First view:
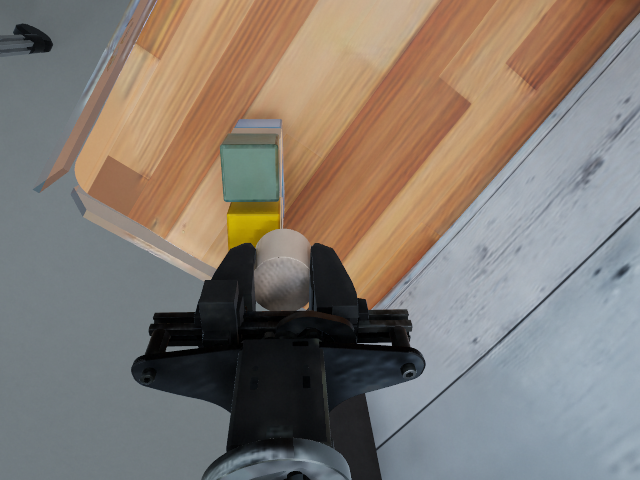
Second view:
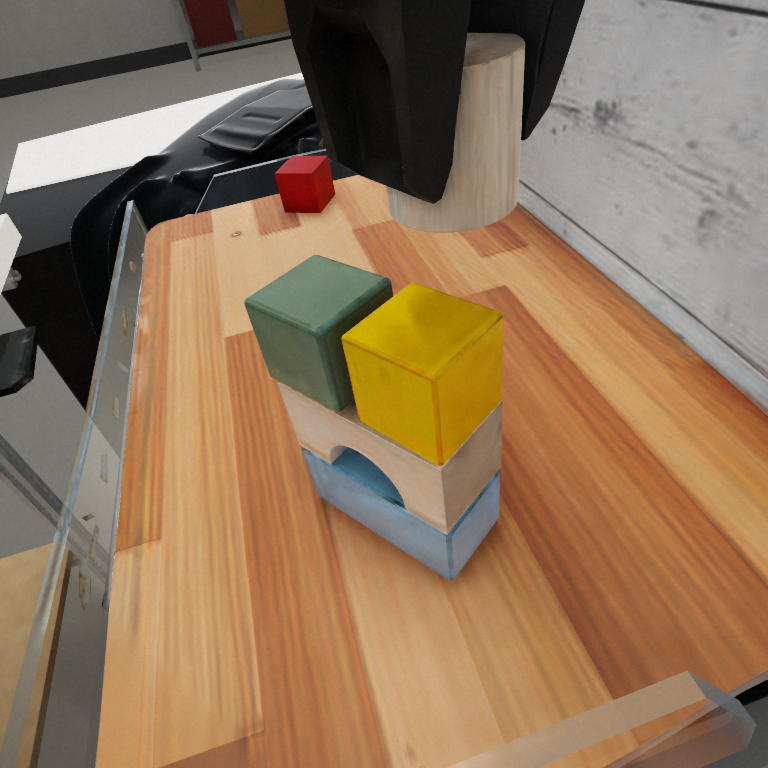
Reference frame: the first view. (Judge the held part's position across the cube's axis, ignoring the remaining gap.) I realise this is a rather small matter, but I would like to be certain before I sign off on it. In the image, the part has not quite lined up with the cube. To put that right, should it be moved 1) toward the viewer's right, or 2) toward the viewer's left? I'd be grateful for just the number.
2

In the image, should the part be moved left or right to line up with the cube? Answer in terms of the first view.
Left

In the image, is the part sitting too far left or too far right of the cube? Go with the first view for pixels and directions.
Right

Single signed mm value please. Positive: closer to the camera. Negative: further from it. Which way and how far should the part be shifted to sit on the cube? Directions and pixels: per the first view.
-3.5

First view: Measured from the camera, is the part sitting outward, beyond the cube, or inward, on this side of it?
Inward

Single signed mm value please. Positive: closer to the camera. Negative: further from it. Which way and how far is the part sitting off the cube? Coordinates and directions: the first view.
3.5
